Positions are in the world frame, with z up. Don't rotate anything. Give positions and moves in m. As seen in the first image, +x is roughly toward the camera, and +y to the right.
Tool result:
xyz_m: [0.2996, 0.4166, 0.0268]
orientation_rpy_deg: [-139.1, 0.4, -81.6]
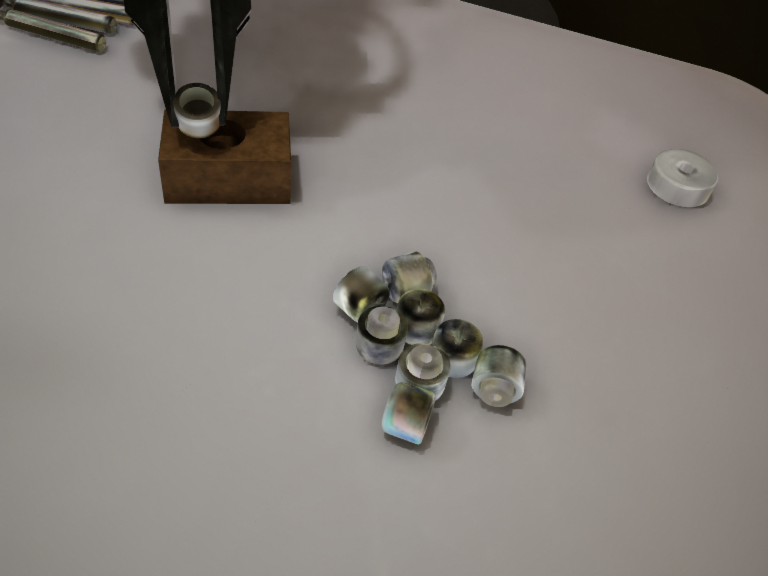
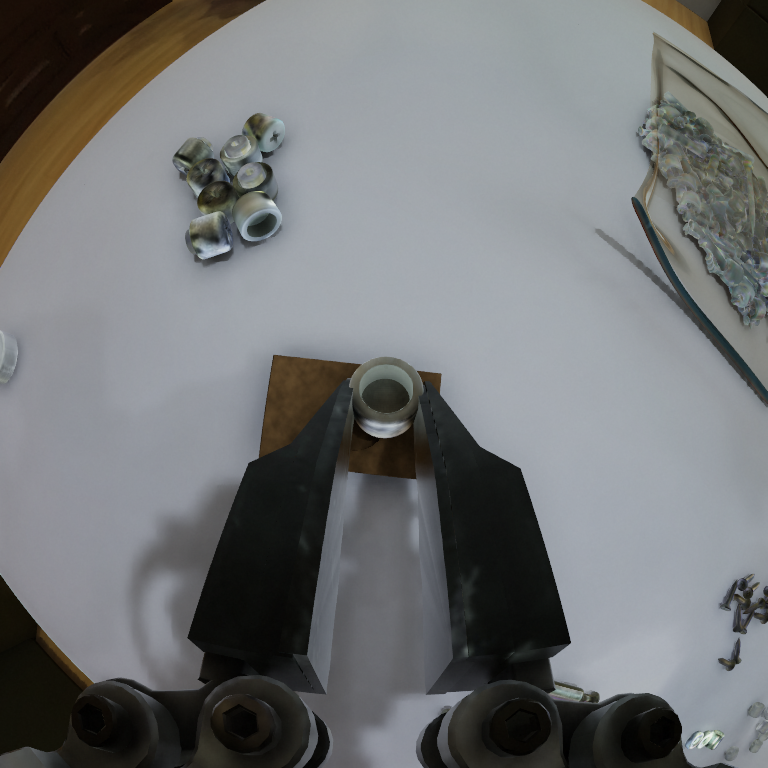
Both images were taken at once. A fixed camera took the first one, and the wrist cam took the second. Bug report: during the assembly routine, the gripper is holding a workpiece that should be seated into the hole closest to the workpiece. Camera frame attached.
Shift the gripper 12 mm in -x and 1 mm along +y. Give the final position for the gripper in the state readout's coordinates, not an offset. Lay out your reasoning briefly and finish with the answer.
Now at [0.2996, 0.4166, 0.0268]
Move by [-0.0120, 0.0010, 0.0000]
x: 0.2996 - 0.0120 = 0.2876
y: 0.4166 + 0.0010 = 0.4176
z: 0.0268 + 0.0000 = 0.0268
So: [0.2876, 0.4176, 0.0268]
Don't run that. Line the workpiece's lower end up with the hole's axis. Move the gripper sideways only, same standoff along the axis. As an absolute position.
[0.2969, 0.4235, 0.0268]
